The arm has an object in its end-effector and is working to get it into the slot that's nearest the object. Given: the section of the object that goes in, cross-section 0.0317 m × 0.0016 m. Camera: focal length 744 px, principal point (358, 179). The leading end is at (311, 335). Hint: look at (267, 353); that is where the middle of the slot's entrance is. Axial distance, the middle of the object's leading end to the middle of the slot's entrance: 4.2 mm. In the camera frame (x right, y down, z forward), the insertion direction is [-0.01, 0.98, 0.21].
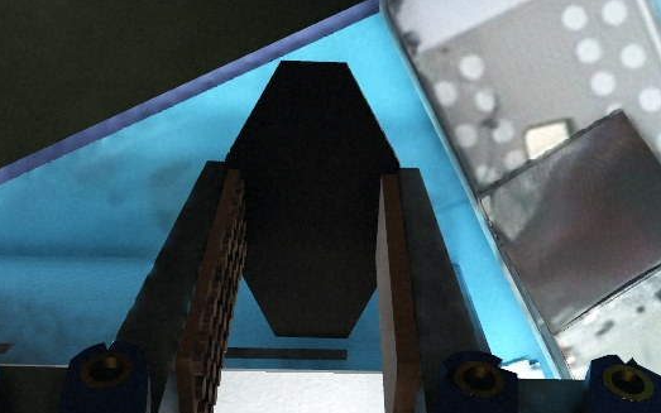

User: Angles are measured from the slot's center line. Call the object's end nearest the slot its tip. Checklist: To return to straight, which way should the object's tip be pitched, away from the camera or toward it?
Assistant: The tip should be pitched 16° toward the camera.
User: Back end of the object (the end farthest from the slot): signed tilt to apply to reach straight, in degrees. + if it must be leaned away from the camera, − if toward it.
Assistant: 16°
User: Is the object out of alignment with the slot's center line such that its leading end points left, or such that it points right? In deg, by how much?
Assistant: 0 degrees
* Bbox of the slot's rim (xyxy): [185, 346, 347, 360]
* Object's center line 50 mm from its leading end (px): (313, 132)
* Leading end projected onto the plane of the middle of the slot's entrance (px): (311, 352)
